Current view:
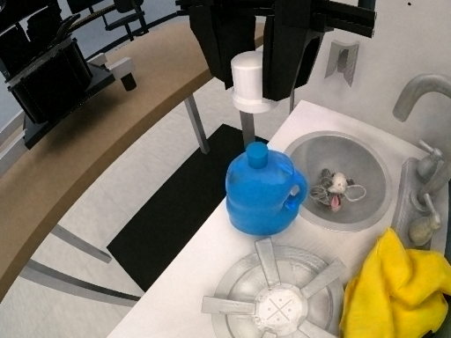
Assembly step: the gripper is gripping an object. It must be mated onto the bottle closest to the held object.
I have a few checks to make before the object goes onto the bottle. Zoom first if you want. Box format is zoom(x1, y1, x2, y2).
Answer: zoom(150, 30, 330, 210)
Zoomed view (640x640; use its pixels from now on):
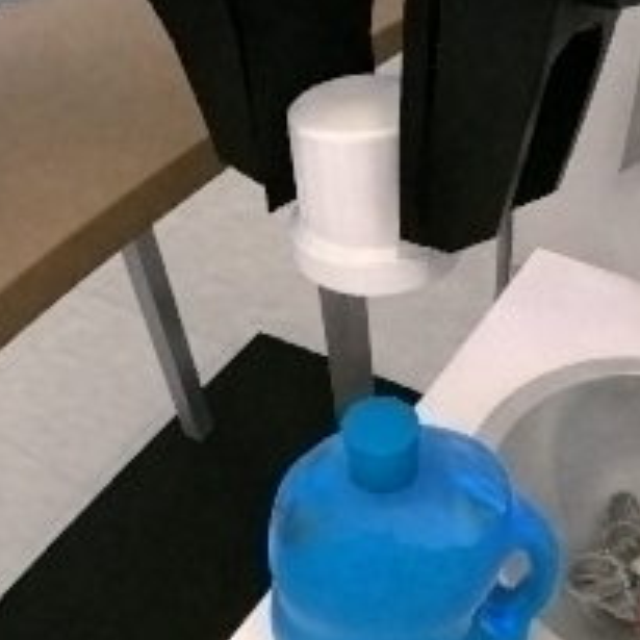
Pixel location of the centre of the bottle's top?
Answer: [380, 423]
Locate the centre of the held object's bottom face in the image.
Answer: [380, 243]
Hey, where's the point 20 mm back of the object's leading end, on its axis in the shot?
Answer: [365, 124]
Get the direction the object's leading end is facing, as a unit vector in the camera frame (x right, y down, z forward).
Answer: [0.18, 0.58, 0.79]
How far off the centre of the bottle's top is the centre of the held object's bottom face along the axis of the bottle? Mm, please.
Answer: 45.0 mm
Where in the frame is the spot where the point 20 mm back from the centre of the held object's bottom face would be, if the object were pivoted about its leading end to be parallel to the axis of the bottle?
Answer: [369, 122]
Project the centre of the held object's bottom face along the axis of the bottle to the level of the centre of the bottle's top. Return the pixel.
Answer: [392, 444]
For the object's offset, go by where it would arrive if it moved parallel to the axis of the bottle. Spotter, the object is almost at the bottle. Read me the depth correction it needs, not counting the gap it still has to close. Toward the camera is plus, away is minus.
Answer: -5.4 mm
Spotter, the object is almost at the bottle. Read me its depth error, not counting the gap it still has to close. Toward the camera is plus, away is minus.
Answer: +5.4 mm
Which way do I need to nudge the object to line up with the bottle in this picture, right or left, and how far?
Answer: Left, 2.1 mm
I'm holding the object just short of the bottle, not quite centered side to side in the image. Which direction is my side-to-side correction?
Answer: Leftward.
